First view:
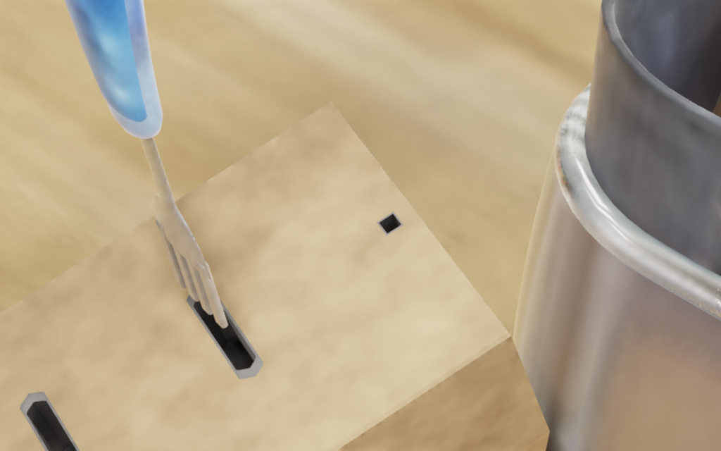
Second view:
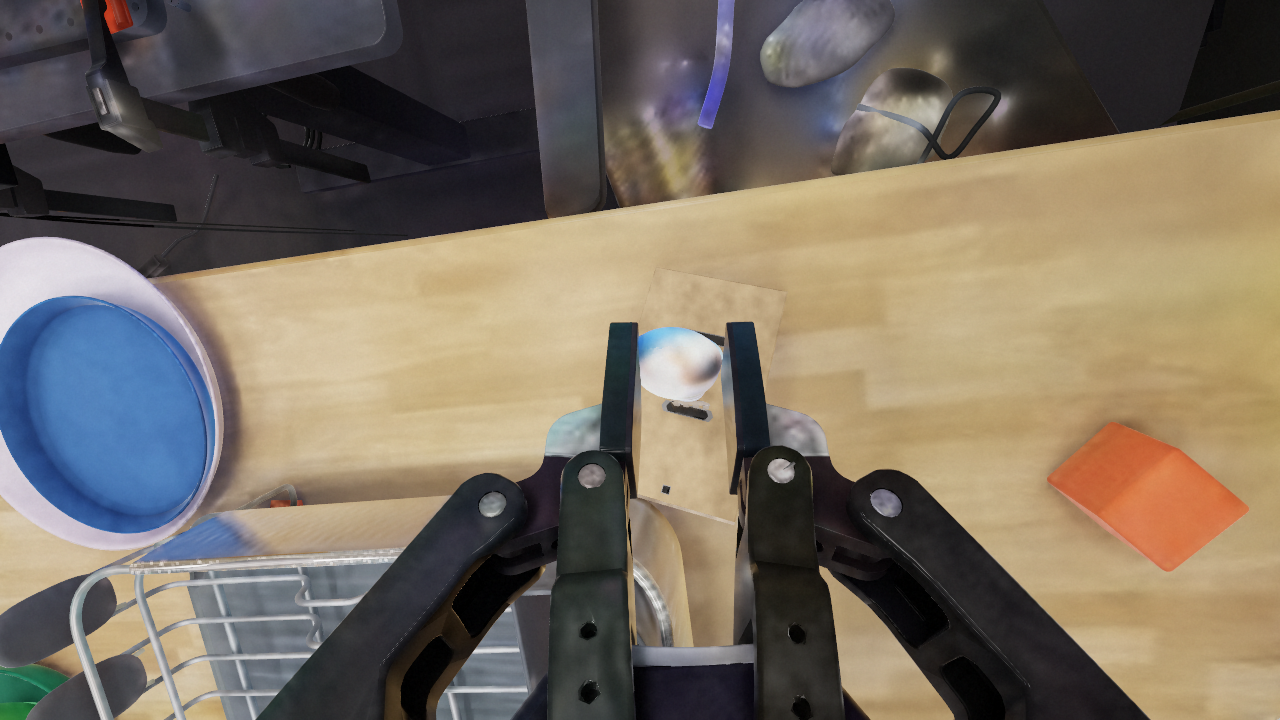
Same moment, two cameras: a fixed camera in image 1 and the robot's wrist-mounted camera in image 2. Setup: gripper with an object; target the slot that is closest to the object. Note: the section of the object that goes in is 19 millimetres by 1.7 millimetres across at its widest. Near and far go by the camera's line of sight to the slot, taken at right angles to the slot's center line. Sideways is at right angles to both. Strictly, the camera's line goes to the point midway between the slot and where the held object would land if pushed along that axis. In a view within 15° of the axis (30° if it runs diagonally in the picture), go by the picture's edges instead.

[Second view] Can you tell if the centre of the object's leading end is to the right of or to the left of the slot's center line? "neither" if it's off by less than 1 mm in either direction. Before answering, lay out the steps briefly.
Leading end at (691, 406), slot at (687, 410)
Gap along the axis ≈ 8.7 mm
Pushed straight in, it lands at (692, 410)
Its miss has a component of 5.2 px right
Scale that way ≈ 1.96 px/mm
Offset = 5.2 / 1.96 = 2.7 mm
Answer: Right

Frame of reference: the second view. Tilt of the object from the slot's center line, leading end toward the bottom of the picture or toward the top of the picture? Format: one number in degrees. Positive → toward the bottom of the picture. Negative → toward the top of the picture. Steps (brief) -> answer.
Leading end at (691, 406)
50 mm back along its center line: (687, 394)
If it were straight, that would be at (683, 377)
The difference has a component of 17.2 px toward the bottom of the picture
At about 2.35 px/mm, that's 17.2 / 2.35 = 7.3 mm
Its back end leans asin(7.3 / 50) = 8° that way, so its leading end points toward the top of the picture
Answer: -8

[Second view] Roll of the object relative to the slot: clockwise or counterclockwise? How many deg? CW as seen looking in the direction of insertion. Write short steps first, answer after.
Across its leading end, its midline runs from (673, 404) to (708, 408)
Matched to the slot, that would run from (674, 401) to (708, 410)
So it's rolled about 8° counterclockwise
Answer: Counterclockwise, 8°

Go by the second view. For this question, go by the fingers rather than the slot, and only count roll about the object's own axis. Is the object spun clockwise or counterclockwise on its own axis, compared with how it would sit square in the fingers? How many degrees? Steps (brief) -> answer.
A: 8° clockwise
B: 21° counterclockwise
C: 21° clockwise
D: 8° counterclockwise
Across its leading end, its midline runs from (673, 404) to (708, 408)
Square in the fingers, that would run from (673, 406) to (708, 405)
So it's rolled about 8° clockwise
Answer: A
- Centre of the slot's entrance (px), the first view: (224, 331)
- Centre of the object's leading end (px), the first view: (202, 304)
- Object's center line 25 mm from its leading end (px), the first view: (175, 226)
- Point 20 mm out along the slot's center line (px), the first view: (195, 281)
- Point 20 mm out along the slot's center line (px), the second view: (684, 401)
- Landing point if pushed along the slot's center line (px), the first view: (214, 325)
